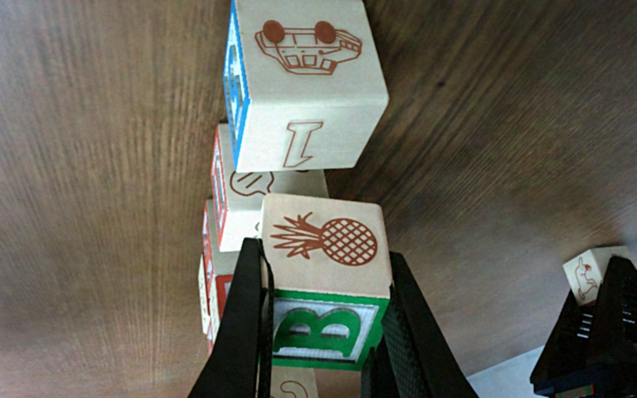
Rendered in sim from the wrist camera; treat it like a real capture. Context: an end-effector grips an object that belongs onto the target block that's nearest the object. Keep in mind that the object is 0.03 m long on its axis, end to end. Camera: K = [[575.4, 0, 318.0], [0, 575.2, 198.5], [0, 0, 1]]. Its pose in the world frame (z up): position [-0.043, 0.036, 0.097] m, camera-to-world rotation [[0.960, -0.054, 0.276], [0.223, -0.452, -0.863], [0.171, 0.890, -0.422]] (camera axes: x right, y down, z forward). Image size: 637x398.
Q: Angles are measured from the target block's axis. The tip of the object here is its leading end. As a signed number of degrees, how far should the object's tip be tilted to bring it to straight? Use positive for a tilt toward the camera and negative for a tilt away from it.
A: +22.4°
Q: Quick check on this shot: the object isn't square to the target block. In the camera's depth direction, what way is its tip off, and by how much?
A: Away from the camera, 22.4°
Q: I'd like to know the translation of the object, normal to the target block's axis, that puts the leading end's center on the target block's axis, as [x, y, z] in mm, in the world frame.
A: [-6.4, -20.5, 0.0]
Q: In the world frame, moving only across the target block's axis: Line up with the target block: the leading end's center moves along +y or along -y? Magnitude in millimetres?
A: -y, 20.5 mm
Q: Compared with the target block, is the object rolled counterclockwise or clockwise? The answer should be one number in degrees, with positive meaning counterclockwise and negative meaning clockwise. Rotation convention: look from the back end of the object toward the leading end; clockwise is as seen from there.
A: 0.7
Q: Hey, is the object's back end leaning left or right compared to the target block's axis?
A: Left
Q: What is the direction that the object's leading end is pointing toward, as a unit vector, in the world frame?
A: [0.21, -0.34, -0.92]
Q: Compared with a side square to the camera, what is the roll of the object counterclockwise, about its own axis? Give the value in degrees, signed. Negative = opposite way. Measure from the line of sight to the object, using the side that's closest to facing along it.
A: -11.3
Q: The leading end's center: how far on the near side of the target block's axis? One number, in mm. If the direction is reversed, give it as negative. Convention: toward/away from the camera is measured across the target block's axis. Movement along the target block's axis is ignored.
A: 18.3
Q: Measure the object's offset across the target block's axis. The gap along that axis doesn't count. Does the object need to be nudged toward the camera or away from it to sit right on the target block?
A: Away from it
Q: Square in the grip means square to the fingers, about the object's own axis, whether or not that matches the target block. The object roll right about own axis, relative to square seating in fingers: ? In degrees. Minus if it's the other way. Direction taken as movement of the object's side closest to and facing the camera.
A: -3.3
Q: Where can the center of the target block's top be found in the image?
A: (272, 231)
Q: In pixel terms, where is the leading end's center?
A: (314, 238)
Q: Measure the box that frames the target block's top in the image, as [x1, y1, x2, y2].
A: [218, 206, 332, 253]
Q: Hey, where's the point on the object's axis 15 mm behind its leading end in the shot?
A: (316, 282)
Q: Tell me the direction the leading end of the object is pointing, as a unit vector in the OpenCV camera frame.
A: [-0.03, -0.68, 0.74]
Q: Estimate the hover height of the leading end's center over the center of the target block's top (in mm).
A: 11.6 mm
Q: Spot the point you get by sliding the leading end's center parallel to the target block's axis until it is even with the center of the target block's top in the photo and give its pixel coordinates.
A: (307, 199)
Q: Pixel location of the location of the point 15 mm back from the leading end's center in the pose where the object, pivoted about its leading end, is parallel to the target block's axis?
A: (324, 292)
